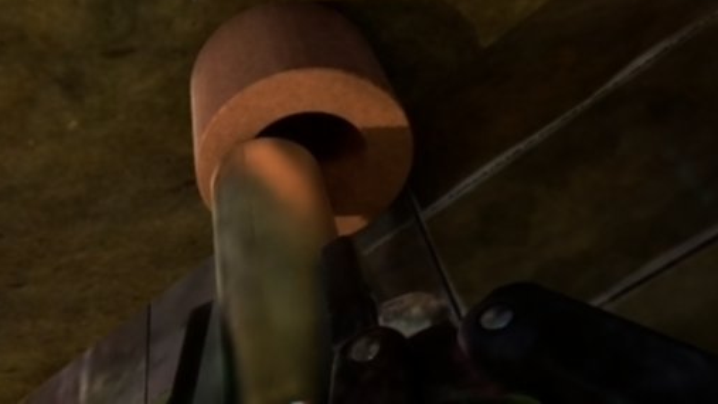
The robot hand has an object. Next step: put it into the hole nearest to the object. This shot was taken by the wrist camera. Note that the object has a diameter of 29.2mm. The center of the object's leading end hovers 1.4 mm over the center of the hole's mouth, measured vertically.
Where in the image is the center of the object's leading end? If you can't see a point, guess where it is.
(266, 181)
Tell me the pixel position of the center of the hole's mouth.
(306, 165)
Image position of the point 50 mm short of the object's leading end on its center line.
(291, 330)
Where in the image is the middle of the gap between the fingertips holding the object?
(290, 306)
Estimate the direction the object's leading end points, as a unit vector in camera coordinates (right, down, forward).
[-0.07, -0.50, 0.86]
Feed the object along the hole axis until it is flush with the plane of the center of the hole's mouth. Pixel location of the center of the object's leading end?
(265, 178)
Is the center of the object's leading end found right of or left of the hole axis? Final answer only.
Left
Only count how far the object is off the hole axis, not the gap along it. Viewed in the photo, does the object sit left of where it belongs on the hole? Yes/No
Yes
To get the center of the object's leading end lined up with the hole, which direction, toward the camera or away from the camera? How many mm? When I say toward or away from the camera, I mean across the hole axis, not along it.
Toward, 1.1 mm
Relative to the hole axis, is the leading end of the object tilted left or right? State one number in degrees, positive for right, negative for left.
1
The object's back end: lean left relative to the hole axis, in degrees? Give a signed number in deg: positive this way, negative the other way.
1
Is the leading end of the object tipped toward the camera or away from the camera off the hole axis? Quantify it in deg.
Away, 2°
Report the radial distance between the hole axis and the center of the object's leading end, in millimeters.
11.3 mm
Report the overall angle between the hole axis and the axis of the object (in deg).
2°
